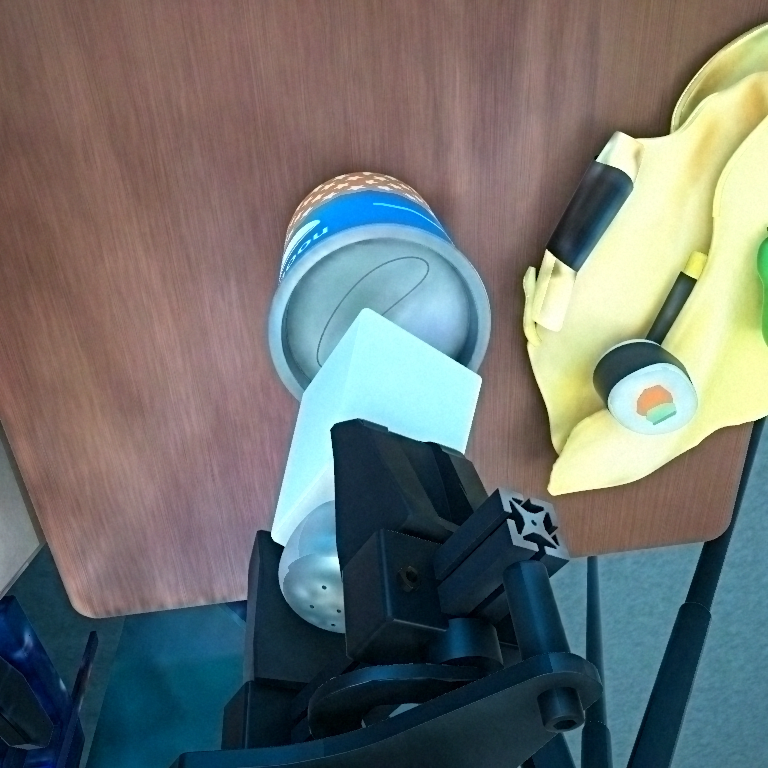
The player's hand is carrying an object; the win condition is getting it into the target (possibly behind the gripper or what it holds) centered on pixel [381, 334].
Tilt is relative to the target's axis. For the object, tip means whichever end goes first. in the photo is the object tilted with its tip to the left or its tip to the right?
right

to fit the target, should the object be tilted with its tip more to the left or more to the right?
left

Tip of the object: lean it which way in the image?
Left

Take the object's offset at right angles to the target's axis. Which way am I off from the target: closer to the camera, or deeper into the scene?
Deeper into the scene.

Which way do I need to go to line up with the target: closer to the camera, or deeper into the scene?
Closer to the camera.

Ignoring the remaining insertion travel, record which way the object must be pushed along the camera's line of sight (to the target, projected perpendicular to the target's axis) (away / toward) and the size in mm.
Toward, 3.3 mm

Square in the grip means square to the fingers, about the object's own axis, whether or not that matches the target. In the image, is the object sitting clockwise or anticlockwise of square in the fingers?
clockwise

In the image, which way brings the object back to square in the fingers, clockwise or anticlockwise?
anticlockwise

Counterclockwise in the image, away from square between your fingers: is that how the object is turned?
No

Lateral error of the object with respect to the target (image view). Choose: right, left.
Left

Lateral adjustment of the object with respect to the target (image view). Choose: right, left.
Right

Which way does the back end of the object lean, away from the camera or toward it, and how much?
Away from the camera, 2.8 degrees.

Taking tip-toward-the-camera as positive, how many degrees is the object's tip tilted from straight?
2.8 degrees
